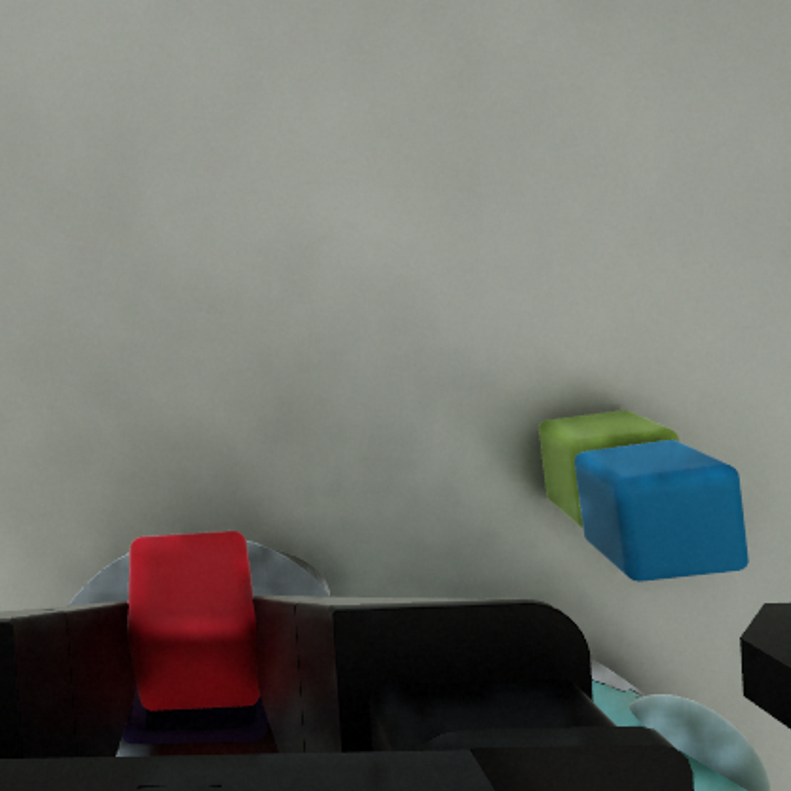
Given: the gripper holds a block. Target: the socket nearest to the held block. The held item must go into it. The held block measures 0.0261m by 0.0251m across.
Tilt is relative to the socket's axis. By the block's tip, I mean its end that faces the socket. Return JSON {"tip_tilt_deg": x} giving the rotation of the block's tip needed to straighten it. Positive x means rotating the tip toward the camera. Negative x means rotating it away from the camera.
{"tip_tilt_deg": -3}
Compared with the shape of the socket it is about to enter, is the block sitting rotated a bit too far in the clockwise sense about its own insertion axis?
No
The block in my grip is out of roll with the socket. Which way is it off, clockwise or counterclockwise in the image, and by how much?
Counterclockwise, by 3°.
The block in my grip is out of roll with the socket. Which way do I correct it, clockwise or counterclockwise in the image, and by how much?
Clockwise, by 3°.
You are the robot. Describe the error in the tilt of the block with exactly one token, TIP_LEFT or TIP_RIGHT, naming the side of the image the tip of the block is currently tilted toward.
TIP_LEFT
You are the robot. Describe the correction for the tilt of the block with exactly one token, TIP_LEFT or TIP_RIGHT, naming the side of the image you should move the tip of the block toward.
TIP_RIGHT
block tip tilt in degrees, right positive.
-5
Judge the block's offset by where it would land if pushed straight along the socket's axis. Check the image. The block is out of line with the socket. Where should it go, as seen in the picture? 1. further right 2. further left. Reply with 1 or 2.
2
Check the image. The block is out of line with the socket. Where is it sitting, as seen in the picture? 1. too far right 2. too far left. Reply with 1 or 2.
1
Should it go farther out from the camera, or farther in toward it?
Farther out from the camera, 0.9 mm.
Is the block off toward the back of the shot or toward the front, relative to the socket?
Toward the front
